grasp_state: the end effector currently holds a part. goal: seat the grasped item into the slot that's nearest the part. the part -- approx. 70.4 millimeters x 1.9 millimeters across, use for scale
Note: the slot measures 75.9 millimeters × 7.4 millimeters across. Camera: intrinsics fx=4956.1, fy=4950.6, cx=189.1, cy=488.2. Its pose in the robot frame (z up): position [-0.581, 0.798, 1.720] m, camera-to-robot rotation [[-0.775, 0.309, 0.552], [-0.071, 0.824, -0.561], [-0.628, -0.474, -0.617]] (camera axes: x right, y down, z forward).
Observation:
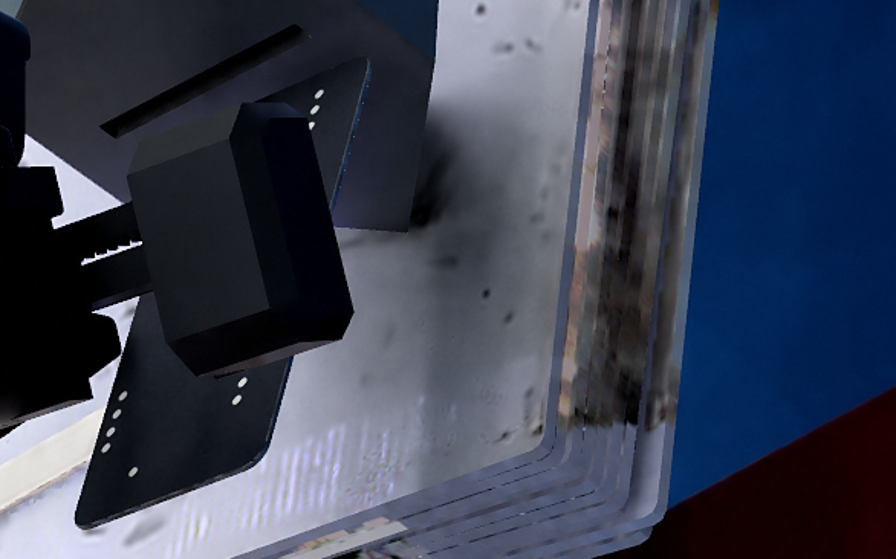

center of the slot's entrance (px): (203, 82)
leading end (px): (281, 91)
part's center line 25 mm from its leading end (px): (263, 157)
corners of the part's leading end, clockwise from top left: (195, 126), (365, 52), (369, 56), (200, 130)
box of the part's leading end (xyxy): [195, 52, 369, 130]
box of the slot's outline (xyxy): [98, 23, 312, 139]
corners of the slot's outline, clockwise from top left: (98, 126), (295, 23), (312, 36), (115, 139)
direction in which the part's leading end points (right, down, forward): [0.22, -0.78, 0.59]
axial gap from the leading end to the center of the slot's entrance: 7.0 mm
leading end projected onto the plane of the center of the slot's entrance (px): (283, 72)
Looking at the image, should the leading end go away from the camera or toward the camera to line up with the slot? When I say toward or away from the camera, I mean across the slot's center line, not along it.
away
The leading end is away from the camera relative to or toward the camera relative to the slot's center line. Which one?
toward
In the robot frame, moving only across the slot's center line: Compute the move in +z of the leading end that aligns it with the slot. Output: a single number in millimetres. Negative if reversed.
9.3
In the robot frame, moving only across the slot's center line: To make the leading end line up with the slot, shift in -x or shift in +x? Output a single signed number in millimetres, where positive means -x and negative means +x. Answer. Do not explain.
-21.4
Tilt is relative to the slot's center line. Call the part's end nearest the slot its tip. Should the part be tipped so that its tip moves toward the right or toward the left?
Its tip should move toward the left.
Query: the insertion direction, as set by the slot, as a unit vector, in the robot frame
[0.00, -1.00, 0.00]
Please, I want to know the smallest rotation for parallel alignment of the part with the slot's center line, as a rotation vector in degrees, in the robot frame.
[-8, 0, 5]
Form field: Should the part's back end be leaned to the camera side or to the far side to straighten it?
The back end should be leaned 3° to the far side.
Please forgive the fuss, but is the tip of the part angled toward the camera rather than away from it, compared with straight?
No
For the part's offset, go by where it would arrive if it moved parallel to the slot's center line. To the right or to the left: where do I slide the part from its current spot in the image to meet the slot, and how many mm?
To the left, 22.2 mm
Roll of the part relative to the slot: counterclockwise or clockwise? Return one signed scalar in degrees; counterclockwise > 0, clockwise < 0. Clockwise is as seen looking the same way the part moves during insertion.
0
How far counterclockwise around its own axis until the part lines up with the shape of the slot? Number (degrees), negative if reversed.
0
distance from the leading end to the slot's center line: 23.4 mm
